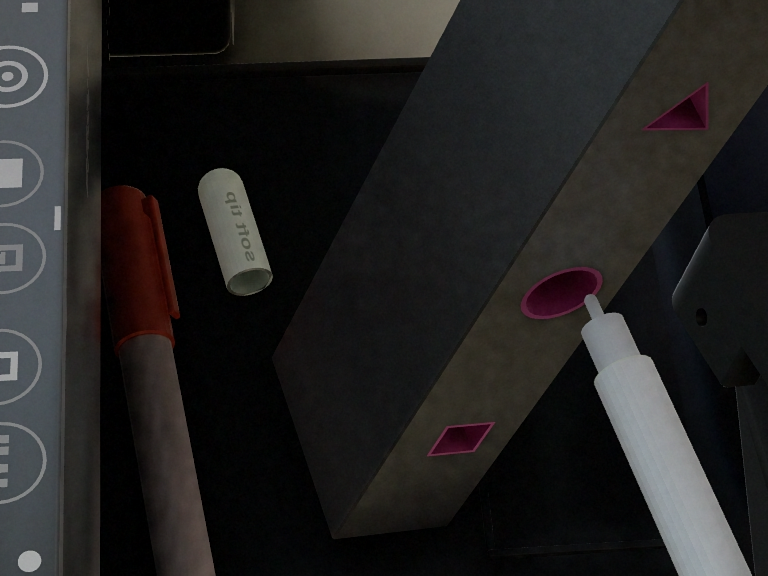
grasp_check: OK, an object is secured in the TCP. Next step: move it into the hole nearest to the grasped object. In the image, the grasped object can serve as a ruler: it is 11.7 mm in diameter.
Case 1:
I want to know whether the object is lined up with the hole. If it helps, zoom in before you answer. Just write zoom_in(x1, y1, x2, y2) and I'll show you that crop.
zoom_in(468, 230, 768, 530)
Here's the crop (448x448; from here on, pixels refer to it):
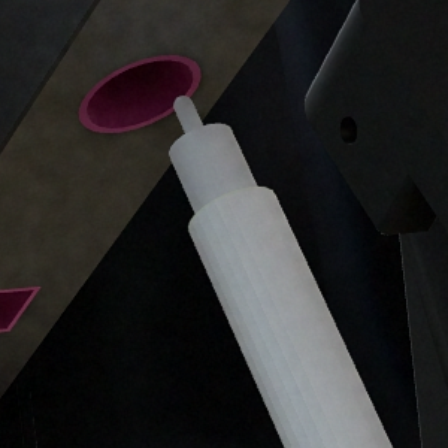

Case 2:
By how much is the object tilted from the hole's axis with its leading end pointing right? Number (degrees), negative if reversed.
0

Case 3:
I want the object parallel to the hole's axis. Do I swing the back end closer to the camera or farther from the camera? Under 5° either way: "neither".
neither

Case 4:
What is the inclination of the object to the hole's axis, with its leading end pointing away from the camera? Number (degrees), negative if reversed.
-1

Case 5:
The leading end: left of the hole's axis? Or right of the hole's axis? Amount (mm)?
4.6 mm right

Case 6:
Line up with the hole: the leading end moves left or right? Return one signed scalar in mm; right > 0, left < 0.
-4.6

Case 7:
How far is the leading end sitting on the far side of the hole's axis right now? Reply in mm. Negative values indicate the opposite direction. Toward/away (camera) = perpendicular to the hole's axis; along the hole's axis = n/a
-1.9

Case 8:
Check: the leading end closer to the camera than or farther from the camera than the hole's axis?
Closer

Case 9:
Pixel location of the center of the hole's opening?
(139, 94)

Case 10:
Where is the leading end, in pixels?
(179, 97)

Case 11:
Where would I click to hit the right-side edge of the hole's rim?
(192, 71)

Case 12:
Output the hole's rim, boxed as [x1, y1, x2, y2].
[86, 60, 193, 128]

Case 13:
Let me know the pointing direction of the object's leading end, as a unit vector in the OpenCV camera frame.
[-0.31, -0.81, 0.50]

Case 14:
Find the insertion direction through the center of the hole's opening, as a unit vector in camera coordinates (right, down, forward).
[-0.31, -0.80, 0.51]

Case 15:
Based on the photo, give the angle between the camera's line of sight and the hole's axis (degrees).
61

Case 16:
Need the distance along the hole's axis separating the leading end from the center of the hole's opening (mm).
3.8

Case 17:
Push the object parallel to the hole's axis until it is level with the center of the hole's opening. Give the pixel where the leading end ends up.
(169, 74)

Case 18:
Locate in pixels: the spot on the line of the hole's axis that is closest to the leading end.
(150, 118)

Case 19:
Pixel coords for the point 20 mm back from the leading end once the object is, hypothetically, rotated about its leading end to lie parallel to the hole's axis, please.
(237, 224)
